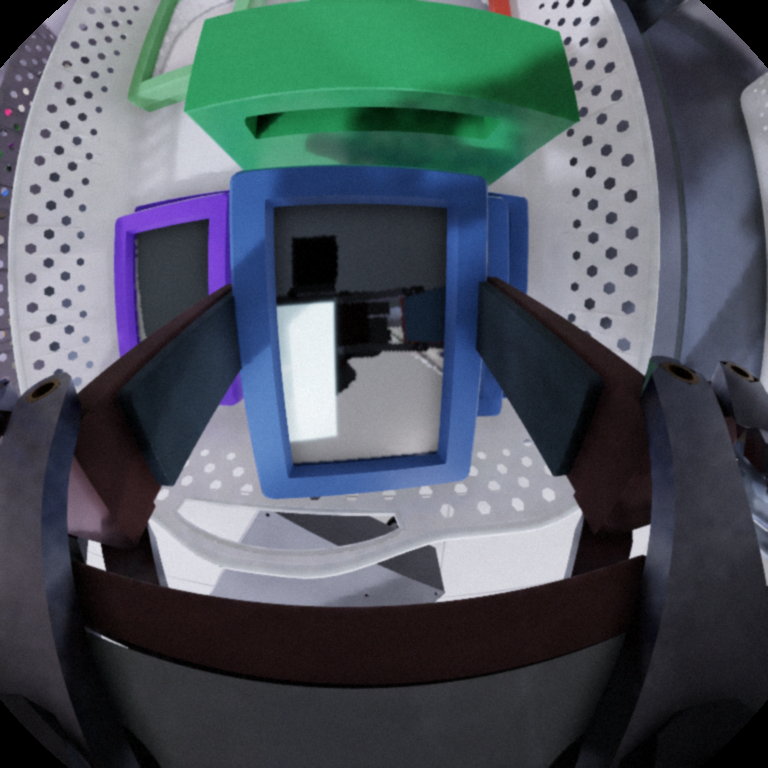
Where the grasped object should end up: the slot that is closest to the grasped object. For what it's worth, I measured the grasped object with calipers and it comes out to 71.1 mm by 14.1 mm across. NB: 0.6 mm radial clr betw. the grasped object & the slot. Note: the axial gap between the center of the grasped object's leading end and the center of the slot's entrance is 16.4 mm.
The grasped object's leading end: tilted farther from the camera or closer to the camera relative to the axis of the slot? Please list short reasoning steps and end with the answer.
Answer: Leading end at [361, 168]
50 mm back along its center line: [363, 342]
If it were straight, that would be at [363, 344]
The difference has a component of 1.9 px farther from the camera
At about 0.52 px/mm, that's 1.9 / 0.52 = 3.7 mm
Its tail end leans asin(3.7 / 50) = 4° that way, so its leading end points closer to the camera
=> closer
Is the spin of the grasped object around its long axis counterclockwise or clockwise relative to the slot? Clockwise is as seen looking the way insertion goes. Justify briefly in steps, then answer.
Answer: Across its leading end, its midline runs from [234, 175] to [479, 179]
Matched to the slot, that would run from [238, 178] to [484, 176]
So it's rolled about 6° clockwise
=> clockwise
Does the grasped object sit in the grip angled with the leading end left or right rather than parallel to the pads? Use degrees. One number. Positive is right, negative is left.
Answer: +1
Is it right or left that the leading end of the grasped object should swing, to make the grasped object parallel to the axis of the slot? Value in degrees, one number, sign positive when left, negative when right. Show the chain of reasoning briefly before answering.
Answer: Leading end at [361, 168]
50 mm back along its center line: [363, 342]
If it were straight, that would be at [363, 344]
The difference has a component of 1.0 px left
At about 3.54 px/mm, that's 1.0 / 3.54 = 0.3 mm
Its tail end leans asin(0.3 / 50) = 0° that way
=> 0
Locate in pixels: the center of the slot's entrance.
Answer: [373, 119]
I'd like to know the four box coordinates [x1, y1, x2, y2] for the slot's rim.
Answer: [240, 118, 503, 139]
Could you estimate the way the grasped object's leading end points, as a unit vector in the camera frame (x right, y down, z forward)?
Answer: [0.00, -0.94, -0.33]
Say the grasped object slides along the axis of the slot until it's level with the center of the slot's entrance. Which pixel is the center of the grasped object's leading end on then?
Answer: [361, 119]
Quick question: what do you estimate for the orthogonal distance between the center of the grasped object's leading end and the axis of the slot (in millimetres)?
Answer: 3.3
